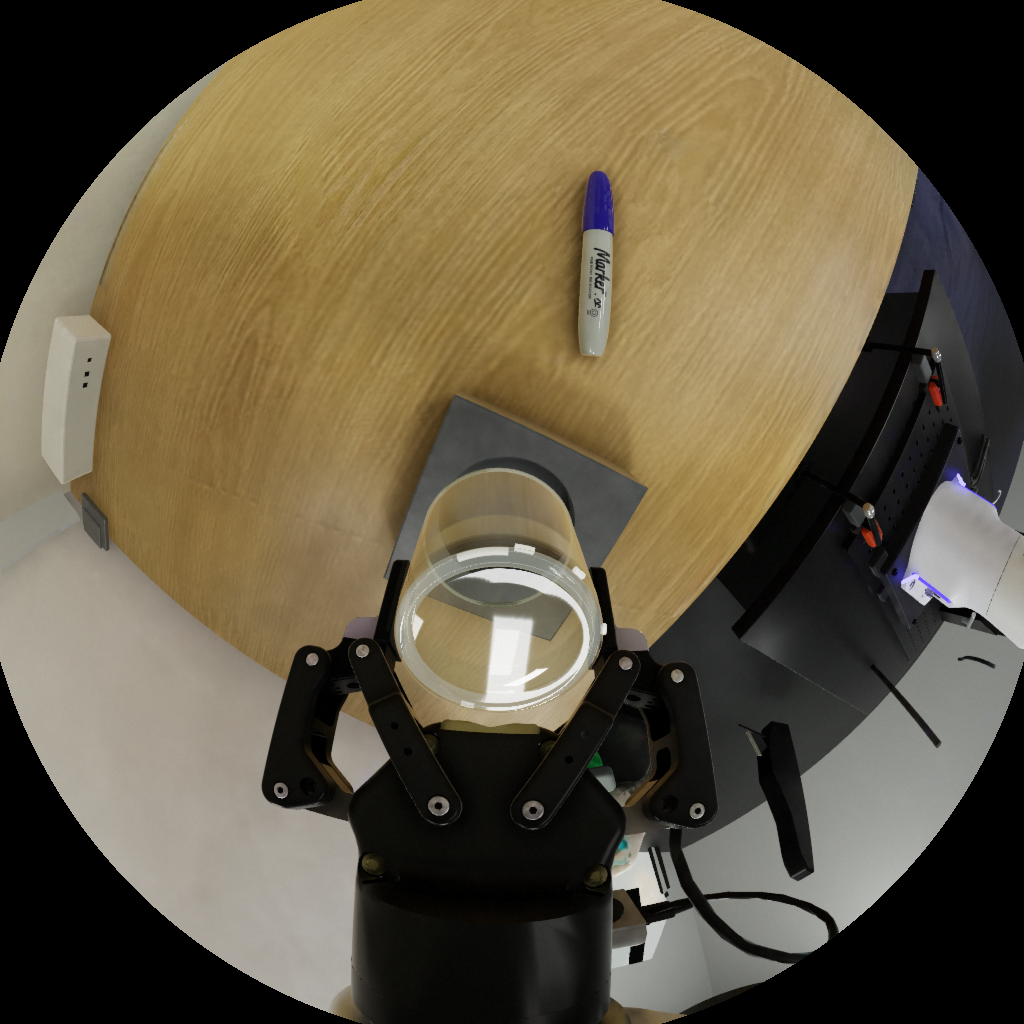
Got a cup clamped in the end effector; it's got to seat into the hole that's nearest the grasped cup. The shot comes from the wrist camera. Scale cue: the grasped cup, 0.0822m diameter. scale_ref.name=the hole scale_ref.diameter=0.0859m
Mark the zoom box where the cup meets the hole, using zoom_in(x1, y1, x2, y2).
zoom_in(350, 380, 680, 710)
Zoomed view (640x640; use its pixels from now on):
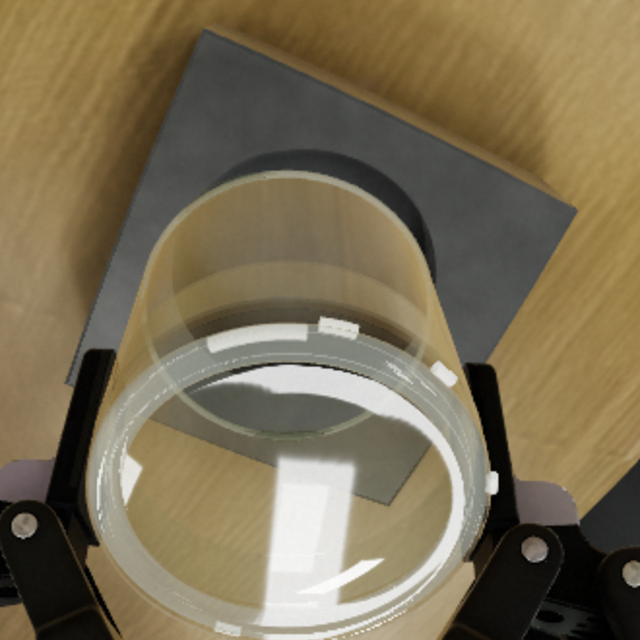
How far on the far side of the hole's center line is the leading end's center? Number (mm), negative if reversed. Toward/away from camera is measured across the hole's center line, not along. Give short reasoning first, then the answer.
Leading end at [285, 313], hole at [302, 280]
Gap along the axis ≈ 32.3 mm
Pushed straight in, it lands at [287, 269]
Its miss has a component of 10.5 px toward the camera
Scale that way ≈ 2.87 px/mm
Offset = 10.5 / 2.87 = 3.7 mm
So: -3.7
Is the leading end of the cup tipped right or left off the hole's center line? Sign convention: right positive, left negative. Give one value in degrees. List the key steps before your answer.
Leading end at [285, 313]
50 mm back along its center line: [285, 408]
If it were straight, that would be at [281, 414]
The difference has a component of 4.6 px right
At about 4.63 px/mm, that's 4.6 / 4.63 = 1.0 mm
Its back end leans asin(1.0 / 50) = 1° that way, so its leading end points left
So: -1
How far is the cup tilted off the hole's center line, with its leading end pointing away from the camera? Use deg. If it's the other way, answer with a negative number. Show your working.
Leading end at [285, 313]
50 mm back along its center line: [285, 408]
If it were straight, that would be at [281, 414]
The difference has a component of 6.0 px toward the camera
At about 3.81 px/mm, that's 6.0 / 3.81 = 1.6 mm
Its back end leans asin(1.6 / 50) = 2° that way, so its leading end points away from the camera
So: 2
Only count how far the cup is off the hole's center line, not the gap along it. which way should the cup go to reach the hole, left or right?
right
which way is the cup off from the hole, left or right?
left
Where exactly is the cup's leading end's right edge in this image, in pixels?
[431, 314]
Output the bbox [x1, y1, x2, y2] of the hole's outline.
[173, 149, 436, 394]
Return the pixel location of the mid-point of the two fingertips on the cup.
[289, 351]
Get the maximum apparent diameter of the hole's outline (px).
264 px
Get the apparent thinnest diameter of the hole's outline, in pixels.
243 px
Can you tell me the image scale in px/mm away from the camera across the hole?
2.8
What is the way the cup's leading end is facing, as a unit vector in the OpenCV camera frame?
[-0.04, -0.34, 0.94]
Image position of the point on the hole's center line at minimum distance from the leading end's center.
[303, 325]
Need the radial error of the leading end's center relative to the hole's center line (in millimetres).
6.2 mm
